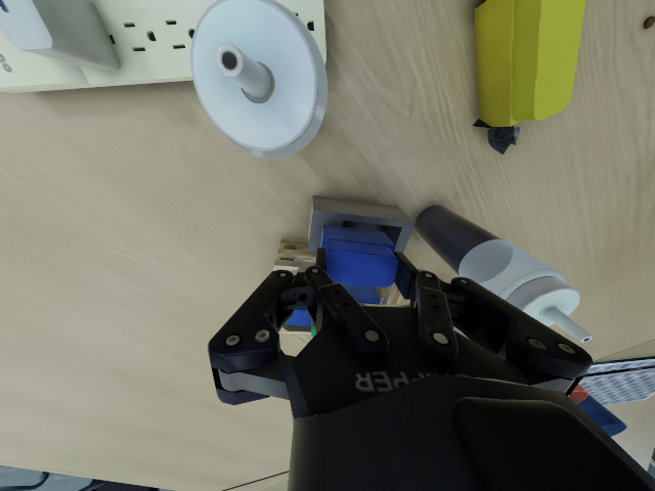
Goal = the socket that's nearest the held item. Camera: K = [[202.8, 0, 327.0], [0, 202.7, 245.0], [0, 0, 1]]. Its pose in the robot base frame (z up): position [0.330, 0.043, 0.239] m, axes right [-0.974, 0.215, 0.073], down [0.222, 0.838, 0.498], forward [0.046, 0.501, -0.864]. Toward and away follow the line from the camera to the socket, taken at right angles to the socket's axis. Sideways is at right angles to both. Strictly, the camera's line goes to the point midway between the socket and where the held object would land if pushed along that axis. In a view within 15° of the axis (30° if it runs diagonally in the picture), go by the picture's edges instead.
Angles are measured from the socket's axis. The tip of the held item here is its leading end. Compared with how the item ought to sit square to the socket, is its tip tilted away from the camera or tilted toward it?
Away from the camera
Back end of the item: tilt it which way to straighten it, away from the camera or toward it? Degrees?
Away from the camera, 9°
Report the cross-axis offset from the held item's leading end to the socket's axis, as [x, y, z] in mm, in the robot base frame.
[-20.8, 2.9, 0.0]
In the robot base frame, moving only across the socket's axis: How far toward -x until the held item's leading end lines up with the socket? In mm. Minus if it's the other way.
+20.8
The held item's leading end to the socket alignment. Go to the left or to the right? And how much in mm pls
Right, 19.6 mm
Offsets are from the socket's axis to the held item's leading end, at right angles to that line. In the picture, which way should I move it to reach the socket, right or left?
right
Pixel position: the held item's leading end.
(351, 242)
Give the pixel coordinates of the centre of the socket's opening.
(369, 237)
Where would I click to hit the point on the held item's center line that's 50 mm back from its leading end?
(358, 264)
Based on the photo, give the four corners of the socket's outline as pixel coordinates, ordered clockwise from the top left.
(343, 220), (402, 227), (393, 252), (337, 247)
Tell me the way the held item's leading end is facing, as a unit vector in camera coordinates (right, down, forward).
[-0.01, -0.38, 0.93]
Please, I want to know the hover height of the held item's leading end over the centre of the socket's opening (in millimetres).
6.1 mm
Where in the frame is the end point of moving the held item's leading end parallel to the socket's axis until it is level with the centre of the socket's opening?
(350, 239)
